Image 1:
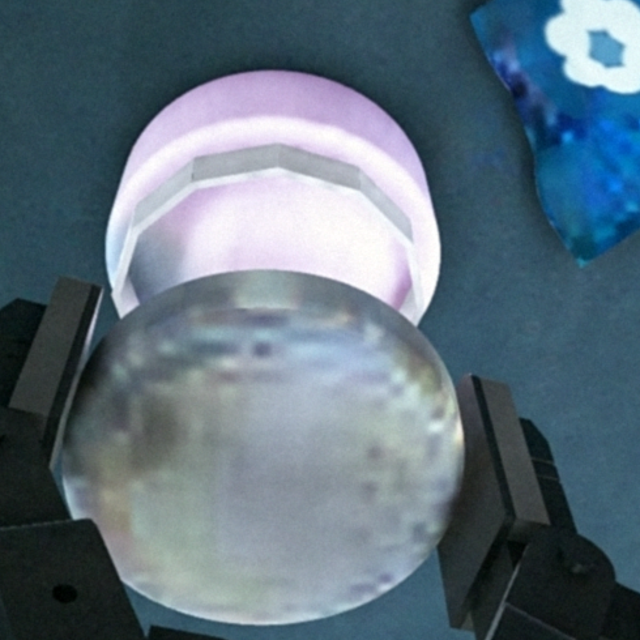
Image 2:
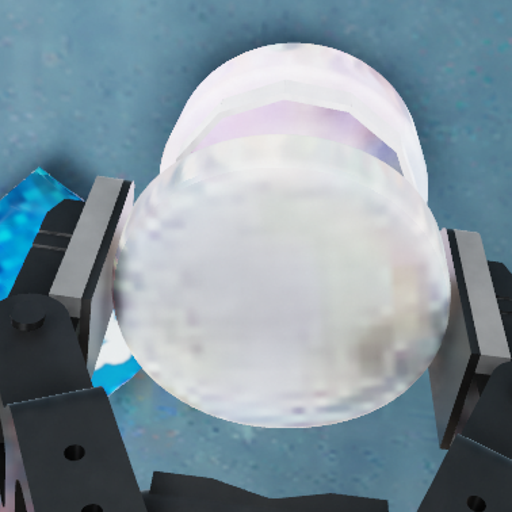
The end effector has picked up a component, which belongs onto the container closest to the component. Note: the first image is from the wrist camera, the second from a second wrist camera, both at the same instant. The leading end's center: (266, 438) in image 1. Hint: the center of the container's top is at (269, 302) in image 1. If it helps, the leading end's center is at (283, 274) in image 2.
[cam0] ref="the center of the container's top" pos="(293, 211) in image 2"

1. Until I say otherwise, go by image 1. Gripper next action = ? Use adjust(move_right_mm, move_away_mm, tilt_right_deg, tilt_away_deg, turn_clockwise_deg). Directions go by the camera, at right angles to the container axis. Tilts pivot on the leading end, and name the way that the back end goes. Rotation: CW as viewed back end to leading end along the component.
adjust(-0.1, -3.0, 0, 7, 0)
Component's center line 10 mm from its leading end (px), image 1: (265, 480)
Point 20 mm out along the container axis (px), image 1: (267, 379)
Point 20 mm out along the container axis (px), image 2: (288, 259)
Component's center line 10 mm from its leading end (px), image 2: (280, 310)
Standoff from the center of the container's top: 30.4 mm
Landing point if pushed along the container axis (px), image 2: (291, 199)
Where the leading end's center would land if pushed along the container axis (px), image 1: (270, 316)
